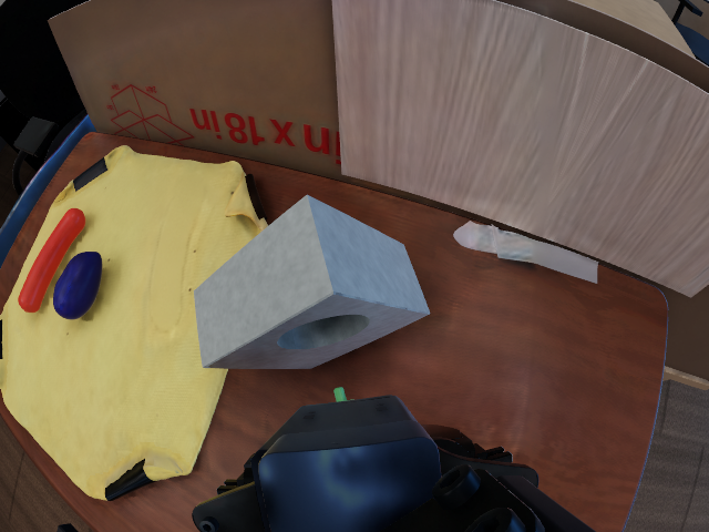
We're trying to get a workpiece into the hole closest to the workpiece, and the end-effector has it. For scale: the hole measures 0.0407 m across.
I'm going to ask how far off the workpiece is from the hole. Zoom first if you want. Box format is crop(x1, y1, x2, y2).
crop(240, 280, 410, 450)
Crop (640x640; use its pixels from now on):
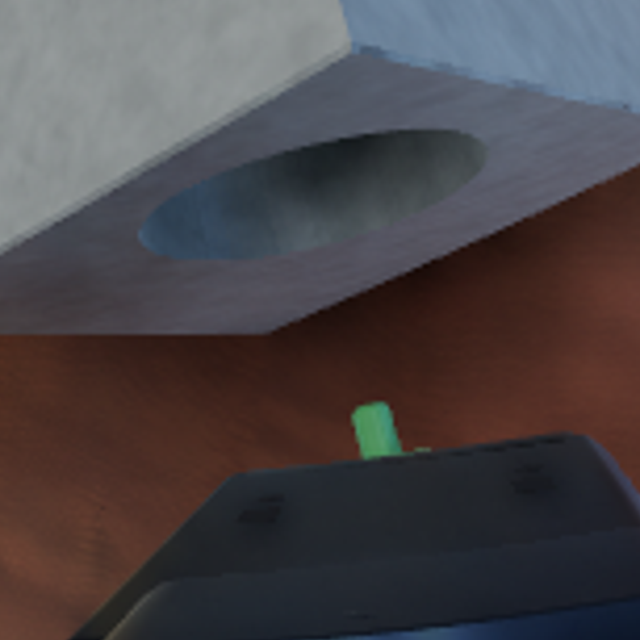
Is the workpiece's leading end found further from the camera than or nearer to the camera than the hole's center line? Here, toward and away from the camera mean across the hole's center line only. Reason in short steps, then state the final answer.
Leading end at (368, 406), hole at (315, 201)
Gap along the axis ≈ 22.8 mm
Pushed straight in, it lands at (318, 221)
Its miss has a component of 20.1 px further from the camera
Scale that way ≈ 2.32 px/mm
Offset = 20.1 / 2.32 = 8.7 mm
Answer: Further
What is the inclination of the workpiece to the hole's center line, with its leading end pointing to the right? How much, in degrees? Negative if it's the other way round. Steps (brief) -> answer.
Leading end at (368, 406)
10 mm back along its center line: (391, 488)
If it were straight, that would be at (392, 489)
The difference has a component of 0.6 px to the left
At about 8.92 px/mm, that's 0.6 / 8.92 = 0.1 mm
Its tail end leans asin(0.1 / 10) = 1° that way, so its leading end points to the right
Answer: 1
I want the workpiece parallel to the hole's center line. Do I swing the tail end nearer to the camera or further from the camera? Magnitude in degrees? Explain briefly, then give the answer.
If it were straight, the workpiece would be seen about 83° from end-on
It's seen about 77° from end-on
Its tail end leans 83 - 77 = 6° nearer to the camera, so its leading end points further from the camera
Answer: 6 degrees further
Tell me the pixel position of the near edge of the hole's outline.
(301, 146)
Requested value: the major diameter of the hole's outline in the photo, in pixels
360
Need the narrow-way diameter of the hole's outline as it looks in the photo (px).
100
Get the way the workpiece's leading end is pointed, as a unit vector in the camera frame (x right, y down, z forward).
[-0.27, -0.81, 0.52]
